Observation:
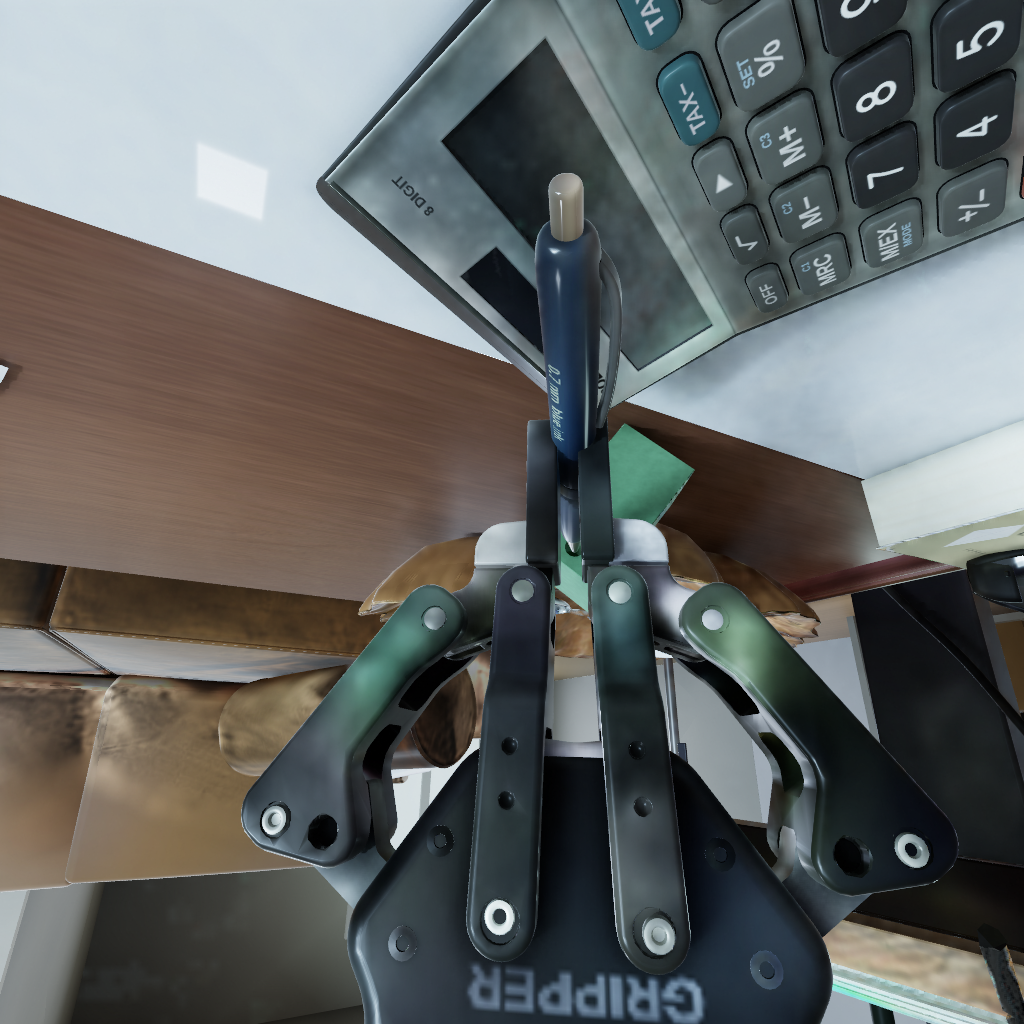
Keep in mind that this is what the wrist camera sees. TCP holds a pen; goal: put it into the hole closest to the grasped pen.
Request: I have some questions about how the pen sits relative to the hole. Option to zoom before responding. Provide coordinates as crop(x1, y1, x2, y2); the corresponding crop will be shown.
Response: crop(500, 510, 600, 610)
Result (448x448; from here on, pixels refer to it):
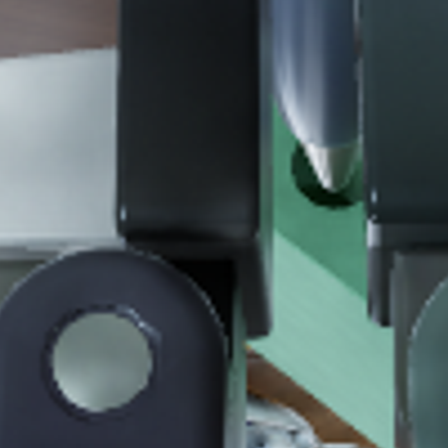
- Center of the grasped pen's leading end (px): [334, 181]
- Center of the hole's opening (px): [334, 167]
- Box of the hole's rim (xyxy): [290, 126, 378, 208]
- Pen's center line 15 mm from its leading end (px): [334, 113]
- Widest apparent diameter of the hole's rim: 88 px
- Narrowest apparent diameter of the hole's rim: 82 px
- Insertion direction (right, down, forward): [0.00, 0.38, 0.93]
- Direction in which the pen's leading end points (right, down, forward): [0.10, 0.41, 0.90]
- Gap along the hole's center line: 0.9 mm
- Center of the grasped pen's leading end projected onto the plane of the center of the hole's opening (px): [333, 185]
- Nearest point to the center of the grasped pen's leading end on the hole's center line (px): [335, 163]
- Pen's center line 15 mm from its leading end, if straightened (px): [354, 120]
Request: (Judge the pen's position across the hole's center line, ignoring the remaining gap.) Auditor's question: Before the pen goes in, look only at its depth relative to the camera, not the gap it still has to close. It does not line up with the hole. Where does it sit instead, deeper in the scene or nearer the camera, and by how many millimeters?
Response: Nearer the camera, 1.6 mm
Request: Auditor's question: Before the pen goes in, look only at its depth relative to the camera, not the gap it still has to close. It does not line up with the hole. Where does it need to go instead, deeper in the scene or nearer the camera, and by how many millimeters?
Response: Deeper in the scene, 1.6 mm
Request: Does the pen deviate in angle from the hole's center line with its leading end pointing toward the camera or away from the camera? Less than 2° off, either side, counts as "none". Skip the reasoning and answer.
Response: none
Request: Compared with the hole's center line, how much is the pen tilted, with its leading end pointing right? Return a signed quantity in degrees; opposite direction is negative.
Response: +6
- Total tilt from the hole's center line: 6°
